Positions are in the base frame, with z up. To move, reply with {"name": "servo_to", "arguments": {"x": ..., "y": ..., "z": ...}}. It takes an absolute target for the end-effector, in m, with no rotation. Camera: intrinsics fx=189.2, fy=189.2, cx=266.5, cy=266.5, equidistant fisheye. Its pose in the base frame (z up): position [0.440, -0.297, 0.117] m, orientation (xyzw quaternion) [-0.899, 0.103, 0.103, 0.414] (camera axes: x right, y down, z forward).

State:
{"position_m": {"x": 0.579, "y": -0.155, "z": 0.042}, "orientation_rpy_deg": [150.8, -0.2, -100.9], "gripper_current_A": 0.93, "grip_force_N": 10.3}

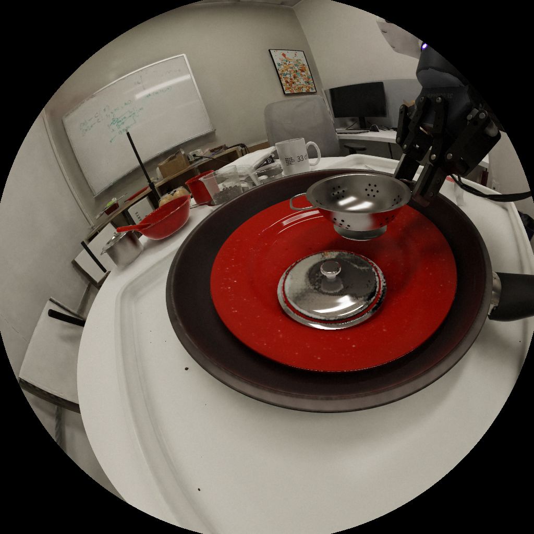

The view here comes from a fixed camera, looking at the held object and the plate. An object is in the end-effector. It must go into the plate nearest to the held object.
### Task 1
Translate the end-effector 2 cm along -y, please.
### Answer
{"name": "servo_to", "arguments": {"x": 0.579, "y": -0.175, "z": 0.042}}

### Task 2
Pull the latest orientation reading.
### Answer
[150.8, -0.2, -100.9]
